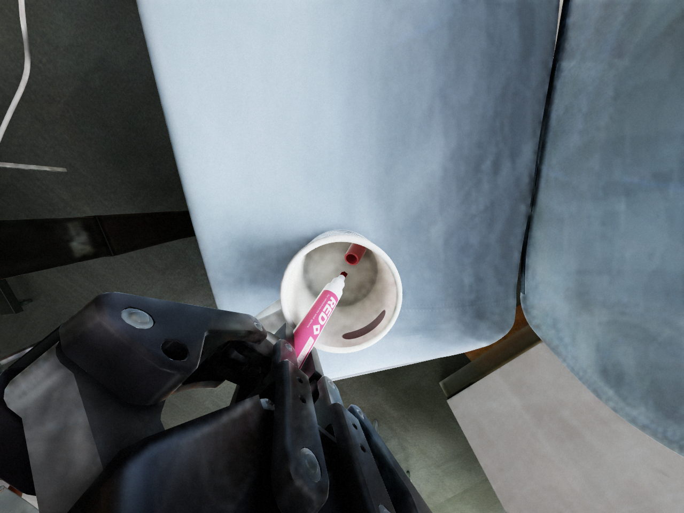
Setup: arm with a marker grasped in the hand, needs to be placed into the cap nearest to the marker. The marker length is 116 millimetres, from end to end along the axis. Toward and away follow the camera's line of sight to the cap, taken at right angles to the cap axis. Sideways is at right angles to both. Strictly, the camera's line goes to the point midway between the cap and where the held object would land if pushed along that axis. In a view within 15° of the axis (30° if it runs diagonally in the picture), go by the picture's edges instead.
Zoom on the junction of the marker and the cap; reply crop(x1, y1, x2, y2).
crop(290, 210, 390, 310)
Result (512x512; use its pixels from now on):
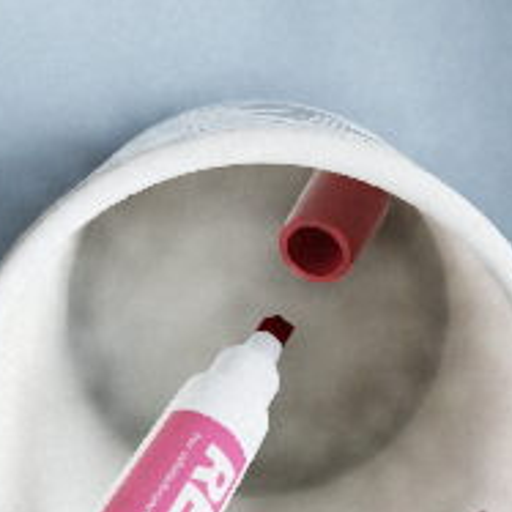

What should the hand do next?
Shift the marker 2 mm farther from the camera. Then slide it straight in.
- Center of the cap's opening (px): [314, 251]
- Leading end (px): [282, 322]
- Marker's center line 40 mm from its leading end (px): [186, 475]
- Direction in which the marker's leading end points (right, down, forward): [0.39, -0.54, 0.75]
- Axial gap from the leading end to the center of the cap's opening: 26 mm
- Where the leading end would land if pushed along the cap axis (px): [326, 249]
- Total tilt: 2°
